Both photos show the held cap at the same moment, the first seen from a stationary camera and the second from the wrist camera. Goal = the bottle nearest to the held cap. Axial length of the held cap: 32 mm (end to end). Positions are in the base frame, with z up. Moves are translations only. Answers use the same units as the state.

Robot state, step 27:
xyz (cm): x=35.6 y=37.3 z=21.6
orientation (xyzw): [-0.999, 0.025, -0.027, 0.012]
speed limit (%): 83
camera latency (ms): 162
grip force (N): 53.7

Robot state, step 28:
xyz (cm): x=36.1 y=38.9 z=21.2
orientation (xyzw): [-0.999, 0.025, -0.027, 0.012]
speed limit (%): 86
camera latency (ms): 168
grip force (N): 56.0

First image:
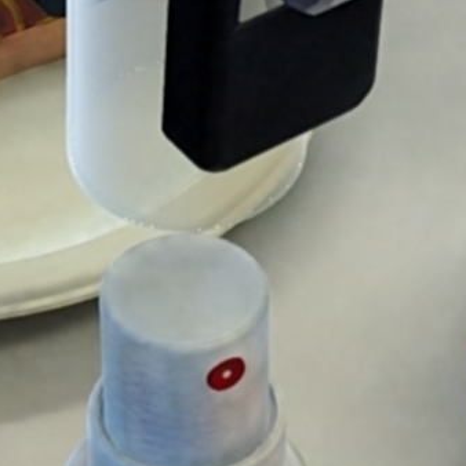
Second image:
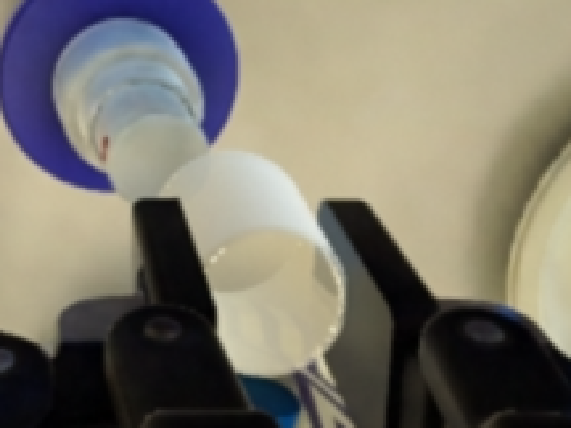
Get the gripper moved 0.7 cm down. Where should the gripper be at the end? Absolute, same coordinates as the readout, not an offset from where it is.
x=36.1 y=38.9 z=20.5
